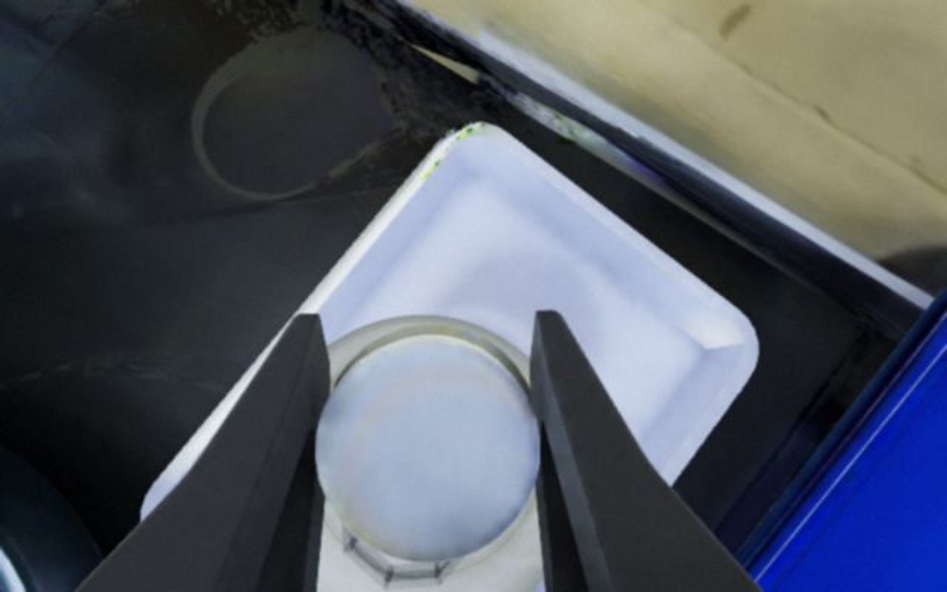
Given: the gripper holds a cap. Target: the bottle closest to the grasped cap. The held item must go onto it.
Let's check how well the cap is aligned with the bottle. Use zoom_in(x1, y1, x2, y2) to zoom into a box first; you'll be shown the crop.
zoom_in(140, 42, 690, 592)
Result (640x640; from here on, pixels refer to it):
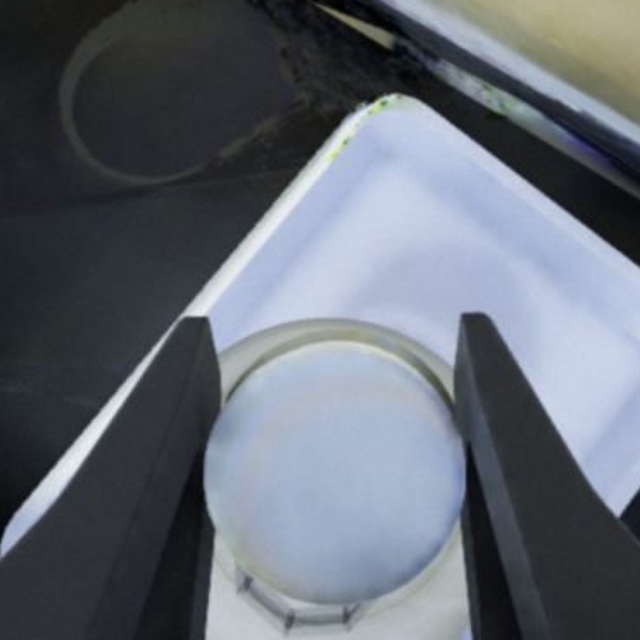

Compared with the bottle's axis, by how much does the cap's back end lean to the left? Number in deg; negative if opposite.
1

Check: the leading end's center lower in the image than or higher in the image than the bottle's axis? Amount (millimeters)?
higher, 16 mm

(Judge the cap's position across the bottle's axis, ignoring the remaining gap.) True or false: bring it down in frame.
True

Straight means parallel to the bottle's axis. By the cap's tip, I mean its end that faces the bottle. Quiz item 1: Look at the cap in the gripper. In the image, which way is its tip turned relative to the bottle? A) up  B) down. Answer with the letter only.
A

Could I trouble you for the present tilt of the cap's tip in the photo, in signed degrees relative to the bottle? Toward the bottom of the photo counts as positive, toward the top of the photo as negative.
-6°

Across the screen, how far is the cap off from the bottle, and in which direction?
4 mm to the right
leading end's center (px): (339, 453)
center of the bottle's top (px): (312, 555)
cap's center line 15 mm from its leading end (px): (335, 472)
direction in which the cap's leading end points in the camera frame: [-0.02, 0.03, 1.00]

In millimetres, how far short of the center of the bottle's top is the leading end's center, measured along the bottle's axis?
Unclear when looking along the axis: about 10 to 25 mm. A side view would settle it.
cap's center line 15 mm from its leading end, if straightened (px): (338, 458)
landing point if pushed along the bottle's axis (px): (340, 447)
